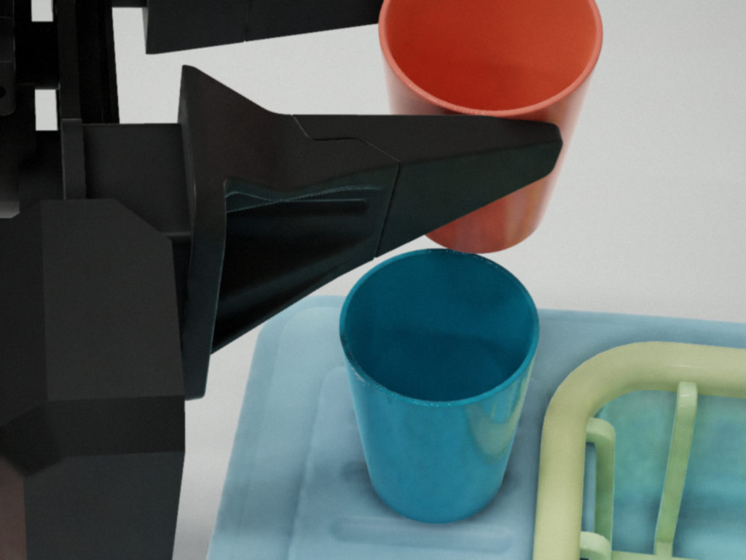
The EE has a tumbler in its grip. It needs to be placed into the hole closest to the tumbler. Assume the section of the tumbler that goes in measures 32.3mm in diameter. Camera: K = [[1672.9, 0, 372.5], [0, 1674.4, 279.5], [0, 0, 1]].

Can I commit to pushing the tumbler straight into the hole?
No. Tilt the tumbler's top 7.6° farther from the camera, pivoting on its lower end. Move the tumbler 7 mm left and 27 mm closer to the camera. Then slide it straight in.
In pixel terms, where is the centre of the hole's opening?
[439, 323]
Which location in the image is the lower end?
[475, 193]
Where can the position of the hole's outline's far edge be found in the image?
[441, 251]
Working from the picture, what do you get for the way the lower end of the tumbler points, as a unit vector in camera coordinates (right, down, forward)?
[0.00, 0.53, 0.85]
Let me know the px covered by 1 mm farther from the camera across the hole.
3.9
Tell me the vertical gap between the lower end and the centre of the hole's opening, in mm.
10 mm
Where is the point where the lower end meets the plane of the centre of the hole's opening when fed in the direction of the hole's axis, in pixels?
[474, 225]
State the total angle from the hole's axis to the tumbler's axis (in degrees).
7.8°
